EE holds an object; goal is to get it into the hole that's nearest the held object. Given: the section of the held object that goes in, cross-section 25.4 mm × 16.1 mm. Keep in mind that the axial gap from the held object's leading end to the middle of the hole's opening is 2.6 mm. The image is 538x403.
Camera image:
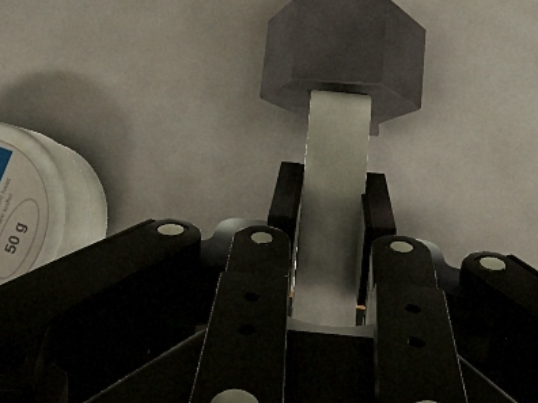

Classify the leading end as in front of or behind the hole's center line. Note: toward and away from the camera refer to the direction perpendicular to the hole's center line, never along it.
In front
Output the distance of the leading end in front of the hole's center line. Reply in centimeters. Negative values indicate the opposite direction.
1.31
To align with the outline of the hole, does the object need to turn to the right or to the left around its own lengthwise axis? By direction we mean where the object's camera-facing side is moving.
Left
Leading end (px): (339, 100)
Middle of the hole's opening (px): (339, 104)
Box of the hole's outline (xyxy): [306, 89, 367, 117]
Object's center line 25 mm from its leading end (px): (331, 189)
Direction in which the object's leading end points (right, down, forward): [0.09, -0.98, 0.18]
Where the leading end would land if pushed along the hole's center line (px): (340, 91)
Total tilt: 1°
